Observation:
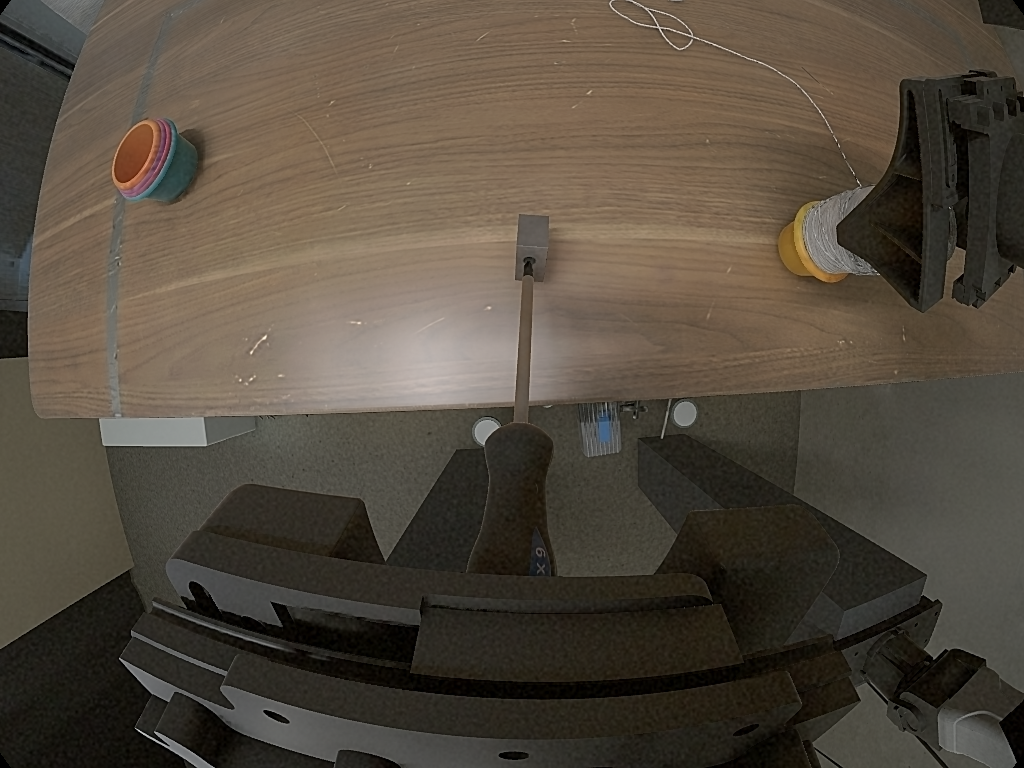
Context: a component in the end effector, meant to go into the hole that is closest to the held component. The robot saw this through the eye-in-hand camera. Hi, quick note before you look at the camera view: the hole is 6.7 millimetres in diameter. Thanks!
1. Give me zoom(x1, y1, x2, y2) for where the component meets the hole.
zoom(470, 230, 570, 330)
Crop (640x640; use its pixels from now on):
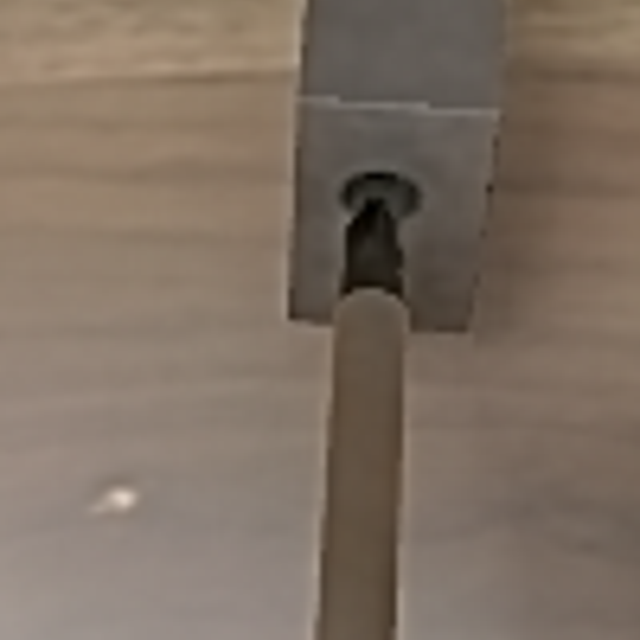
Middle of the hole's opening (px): [379, 196]
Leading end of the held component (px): [376, 202]
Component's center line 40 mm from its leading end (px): [358, 550]
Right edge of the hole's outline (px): [419, 199]
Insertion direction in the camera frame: [0.06, -0.93, 0.37]
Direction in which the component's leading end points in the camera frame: [0.06, -0.85, 0.53]
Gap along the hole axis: 0 mm
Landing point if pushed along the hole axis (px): [377, 200]

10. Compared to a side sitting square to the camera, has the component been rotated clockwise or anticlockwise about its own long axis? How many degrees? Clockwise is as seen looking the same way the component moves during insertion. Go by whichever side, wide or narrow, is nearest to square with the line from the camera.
Unclear from this view: somewhere between 8 degrees clockwise and 27 degrees anticlockwise. A closer look or another angle would help.

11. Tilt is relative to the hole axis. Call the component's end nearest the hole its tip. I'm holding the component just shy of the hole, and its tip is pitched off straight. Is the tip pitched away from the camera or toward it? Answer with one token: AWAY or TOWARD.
AWAY

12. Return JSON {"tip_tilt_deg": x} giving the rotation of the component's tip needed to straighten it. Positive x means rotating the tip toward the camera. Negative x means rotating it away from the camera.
{"tip_tilt_deg": 10}
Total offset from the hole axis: 1 mm
